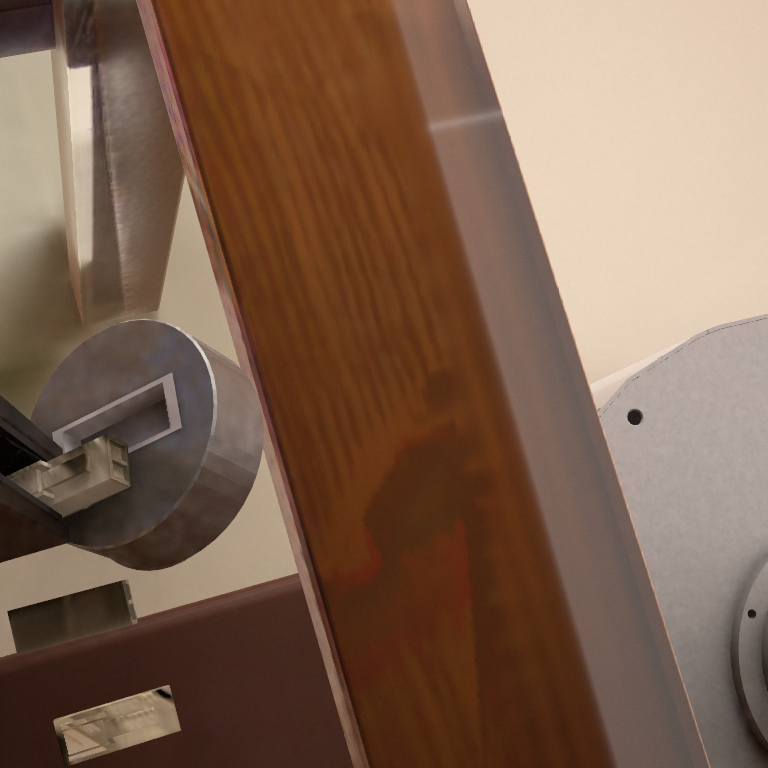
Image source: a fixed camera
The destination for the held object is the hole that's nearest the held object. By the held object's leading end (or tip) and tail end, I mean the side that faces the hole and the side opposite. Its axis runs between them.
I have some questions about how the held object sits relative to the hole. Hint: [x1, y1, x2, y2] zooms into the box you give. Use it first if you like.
[0, 260, 400, 660]
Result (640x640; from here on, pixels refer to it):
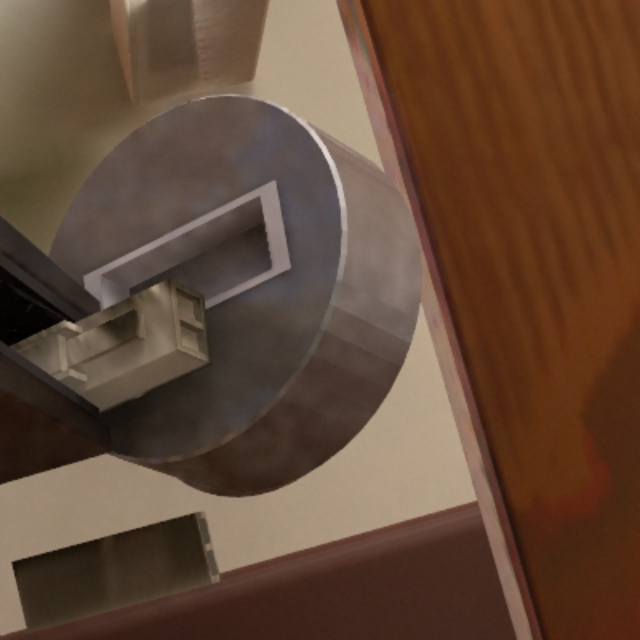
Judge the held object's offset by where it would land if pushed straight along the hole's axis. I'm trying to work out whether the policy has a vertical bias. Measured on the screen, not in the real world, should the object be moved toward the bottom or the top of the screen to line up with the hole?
Top
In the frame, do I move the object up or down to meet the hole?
up
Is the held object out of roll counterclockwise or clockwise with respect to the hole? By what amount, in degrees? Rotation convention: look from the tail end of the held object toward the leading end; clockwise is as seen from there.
clockwise, 1.2°
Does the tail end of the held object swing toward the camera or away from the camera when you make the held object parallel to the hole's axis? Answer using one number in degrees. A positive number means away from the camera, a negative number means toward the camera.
-0.5
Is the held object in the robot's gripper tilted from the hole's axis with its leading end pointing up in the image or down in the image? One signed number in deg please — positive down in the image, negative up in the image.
0.5
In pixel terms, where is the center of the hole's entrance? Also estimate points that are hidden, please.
(184, 272)
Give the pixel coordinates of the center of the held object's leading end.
(128, 365)
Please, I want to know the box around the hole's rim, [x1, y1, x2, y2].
[99, 195, 272, 348]
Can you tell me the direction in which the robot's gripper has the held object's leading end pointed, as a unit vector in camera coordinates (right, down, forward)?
[0.46, 0.34, 0.82]
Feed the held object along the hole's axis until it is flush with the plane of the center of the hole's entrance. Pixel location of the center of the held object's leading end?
(139, 369)
